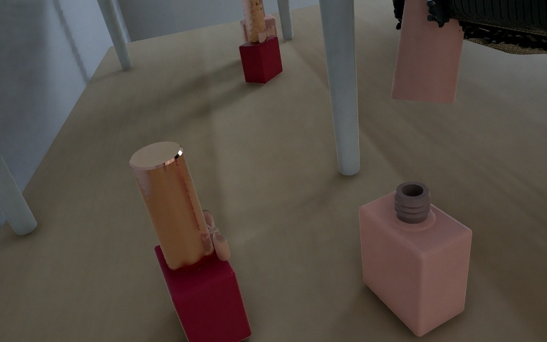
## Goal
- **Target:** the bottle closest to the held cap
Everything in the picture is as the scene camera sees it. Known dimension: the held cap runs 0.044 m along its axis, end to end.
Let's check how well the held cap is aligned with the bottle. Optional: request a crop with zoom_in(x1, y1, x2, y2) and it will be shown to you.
zoom_in(300, 0, 540, 240)
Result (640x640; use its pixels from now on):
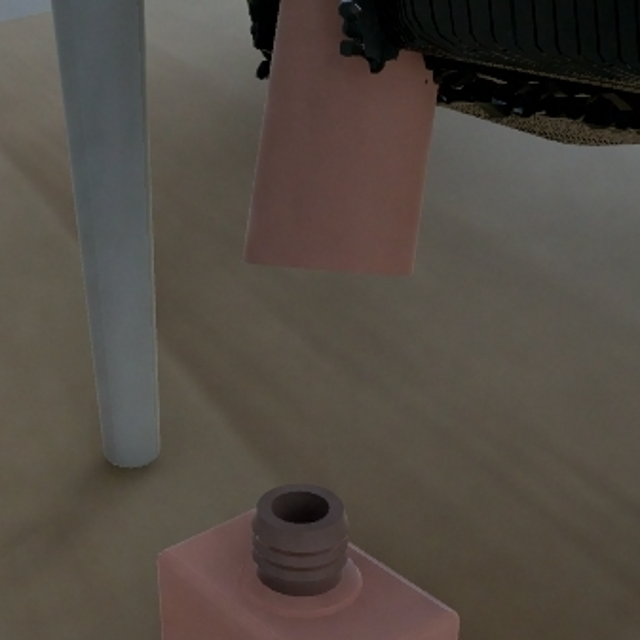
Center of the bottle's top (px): (300, 507)
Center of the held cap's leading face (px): (325, 268)
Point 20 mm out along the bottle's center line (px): (301, 359)

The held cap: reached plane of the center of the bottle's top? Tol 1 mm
No
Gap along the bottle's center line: 30.5 mm
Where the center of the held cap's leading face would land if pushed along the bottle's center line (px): (319, 503)
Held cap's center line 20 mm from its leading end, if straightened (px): (330, 78)

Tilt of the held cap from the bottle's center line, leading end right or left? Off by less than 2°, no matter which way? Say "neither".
Left

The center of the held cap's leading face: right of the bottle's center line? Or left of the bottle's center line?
Right

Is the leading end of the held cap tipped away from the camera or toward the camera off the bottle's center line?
Toward

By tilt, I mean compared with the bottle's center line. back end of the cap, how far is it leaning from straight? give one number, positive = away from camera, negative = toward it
+23°
